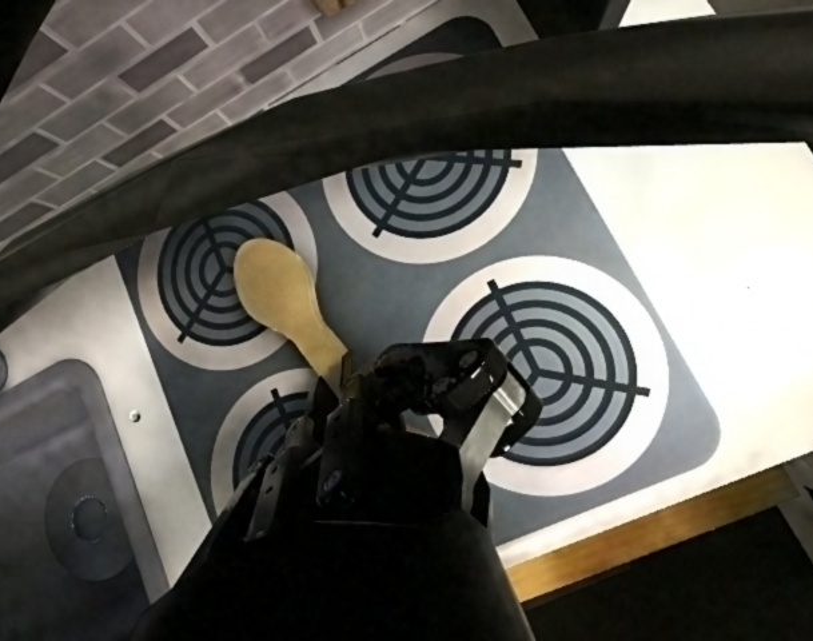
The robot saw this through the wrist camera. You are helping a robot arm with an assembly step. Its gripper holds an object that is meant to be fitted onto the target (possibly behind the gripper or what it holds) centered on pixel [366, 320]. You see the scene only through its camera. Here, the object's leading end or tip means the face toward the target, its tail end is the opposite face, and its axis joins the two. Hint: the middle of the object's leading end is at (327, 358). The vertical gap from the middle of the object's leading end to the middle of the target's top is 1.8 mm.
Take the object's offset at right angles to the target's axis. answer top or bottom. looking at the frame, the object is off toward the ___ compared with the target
bottom

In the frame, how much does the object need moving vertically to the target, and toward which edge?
21 mm, toward the top edge

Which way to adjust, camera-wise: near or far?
Near.

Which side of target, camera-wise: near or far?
Far.
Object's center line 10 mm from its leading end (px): (320, 359)
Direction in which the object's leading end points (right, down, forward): [0.18, 0.06, 0.98]
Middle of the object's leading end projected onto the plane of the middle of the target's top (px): (329, 358)
